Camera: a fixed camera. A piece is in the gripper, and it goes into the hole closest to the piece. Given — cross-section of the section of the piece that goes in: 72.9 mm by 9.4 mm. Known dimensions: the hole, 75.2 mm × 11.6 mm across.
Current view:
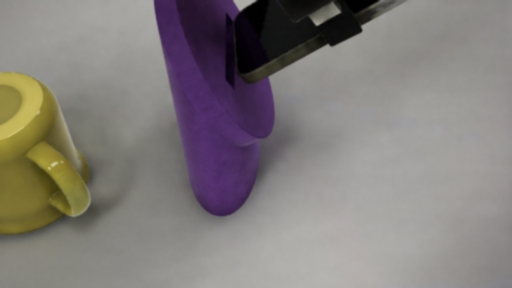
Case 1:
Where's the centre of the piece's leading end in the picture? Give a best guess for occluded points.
(237, 51)

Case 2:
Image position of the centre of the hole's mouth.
(230, 49)

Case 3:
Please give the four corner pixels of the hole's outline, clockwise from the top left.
(226, 11), (234, 23), (234, 90), (225, 79)

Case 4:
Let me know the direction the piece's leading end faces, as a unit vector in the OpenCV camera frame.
[-0.83, 0.42, 0.36]

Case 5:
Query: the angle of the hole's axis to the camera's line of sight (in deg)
71°

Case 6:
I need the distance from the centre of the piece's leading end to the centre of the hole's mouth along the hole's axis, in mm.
6 mm

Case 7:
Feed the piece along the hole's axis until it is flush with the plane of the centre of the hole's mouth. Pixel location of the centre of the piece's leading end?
(230, 54)

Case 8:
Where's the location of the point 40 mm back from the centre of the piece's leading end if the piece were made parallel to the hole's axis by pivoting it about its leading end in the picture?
(289, 26)

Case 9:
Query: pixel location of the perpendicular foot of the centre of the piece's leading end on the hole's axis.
(237, 45)

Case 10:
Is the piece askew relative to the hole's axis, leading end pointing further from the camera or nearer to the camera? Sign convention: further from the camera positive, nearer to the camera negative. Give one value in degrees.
1

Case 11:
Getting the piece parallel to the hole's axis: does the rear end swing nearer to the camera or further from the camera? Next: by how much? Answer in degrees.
Further, 1°

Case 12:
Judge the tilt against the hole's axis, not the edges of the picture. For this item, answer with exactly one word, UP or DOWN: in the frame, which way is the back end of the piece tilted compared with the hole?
UP

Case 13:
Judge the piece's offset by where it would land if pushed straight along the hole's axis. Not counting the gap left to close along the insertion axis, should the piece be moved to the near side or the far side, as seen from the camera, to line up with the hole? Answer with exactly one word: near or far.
far

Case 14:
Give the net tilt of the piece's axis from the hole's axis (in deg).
4°
